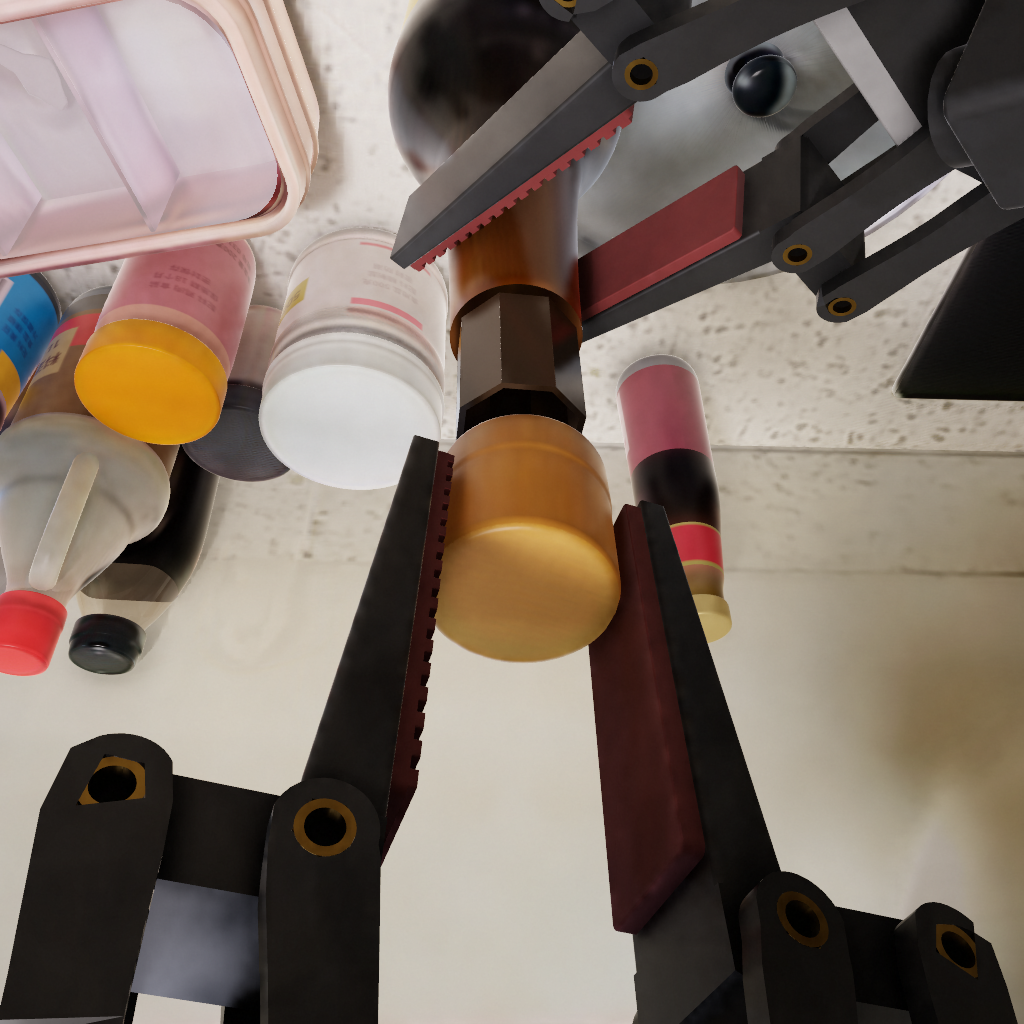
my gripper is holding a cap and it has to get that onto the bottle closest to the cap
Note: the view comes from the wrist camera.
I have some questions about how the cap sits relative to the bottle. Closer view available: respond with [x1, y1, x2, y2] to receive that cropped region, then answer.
[320, 320, 730, 730]
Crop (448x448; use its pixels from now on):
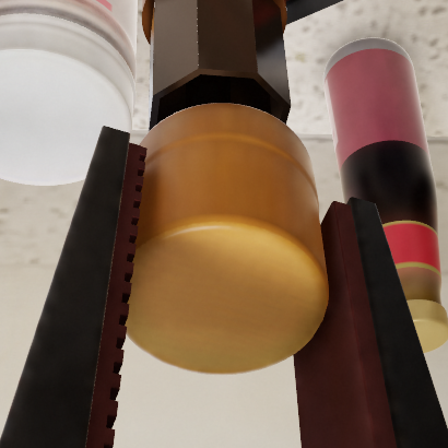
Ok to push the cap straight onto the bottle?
Not yet. Tilt the cap's back end 13 degrees farther from the camera, pivoting on its leading end. Shift the cap 0.2 cm farther from the camera. Then push it straight on.
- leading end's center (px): (221,179)
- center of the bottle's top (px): (218,122)
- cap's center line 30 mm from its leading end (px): (219,295)
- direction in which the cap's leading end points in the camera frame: [0.02, -0.63, 0.78]
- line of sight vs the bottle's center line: 46 degrees
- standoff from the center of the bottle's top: 1.6 cm
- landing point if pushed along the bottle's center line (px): (219,114)
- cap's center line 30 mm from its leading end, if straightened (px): (226,322)
